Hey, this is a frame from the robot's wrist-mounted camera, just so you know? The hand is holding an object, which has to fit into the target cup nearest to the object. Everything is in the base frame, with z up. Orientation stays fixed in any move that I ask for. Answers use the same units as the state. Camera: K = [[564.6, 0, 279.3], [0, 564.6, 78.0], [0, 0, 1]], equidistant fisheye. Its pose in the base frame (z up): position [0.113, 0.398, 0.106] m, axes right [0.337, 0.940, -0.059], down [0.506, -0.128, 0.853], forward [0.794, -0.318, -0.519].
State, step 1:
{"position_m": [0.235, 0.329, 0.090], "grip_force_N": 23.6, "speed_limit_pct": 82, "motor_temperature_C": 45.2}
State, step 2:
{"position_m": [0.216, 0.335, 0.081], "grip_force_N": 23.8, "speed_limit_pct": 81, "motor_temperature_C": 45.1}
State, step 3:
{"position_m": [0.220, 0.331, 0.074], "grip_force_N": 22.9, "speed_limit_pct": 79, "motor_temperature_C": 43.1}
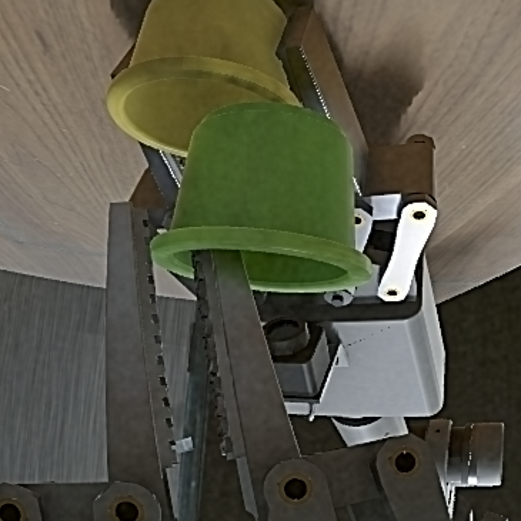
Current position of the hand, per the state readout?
[0.220, 0.331, 0.074]

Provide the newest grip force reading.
22.9 N

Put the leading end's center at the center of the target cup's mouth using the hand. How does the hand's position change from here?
[0.004, -0.023, -0.008]
